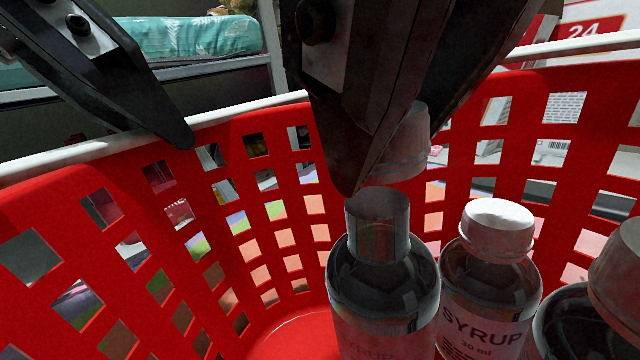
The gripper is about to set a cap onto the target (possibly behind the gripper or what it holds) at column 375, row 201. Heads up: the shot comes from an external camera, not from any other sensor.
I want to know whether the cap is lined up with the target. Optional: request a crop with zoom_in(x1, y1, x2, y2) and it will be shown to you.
zoom_in(310, 100, 450, 240)
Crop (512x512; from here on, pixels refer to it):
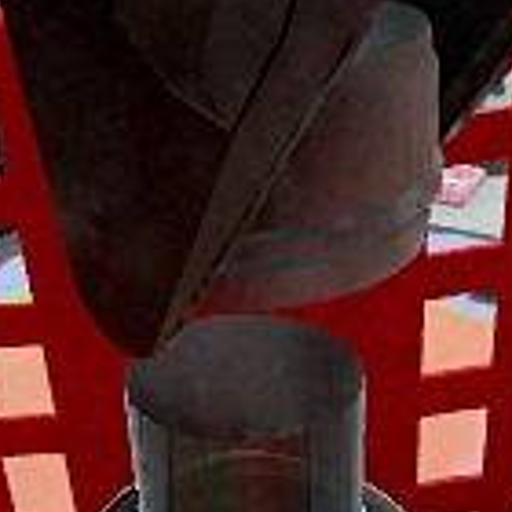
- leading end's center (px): (247, 233)
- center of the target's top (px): (239, 369)
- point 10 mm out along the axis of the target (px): (234, 268)
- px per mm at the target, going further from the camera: 6.2
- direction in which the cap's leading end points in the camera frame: [0.16, 0.88, 0.45]
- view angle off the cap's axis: 65 degrees
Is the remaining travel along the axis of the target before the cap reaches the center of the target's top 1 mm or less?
no
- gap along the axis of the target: 12 mm
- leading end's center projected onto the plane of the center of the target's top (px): (253, 357)
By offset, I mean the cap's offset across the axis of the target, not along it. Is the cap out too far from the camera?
Yes
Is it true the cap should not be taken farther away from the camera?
Yes
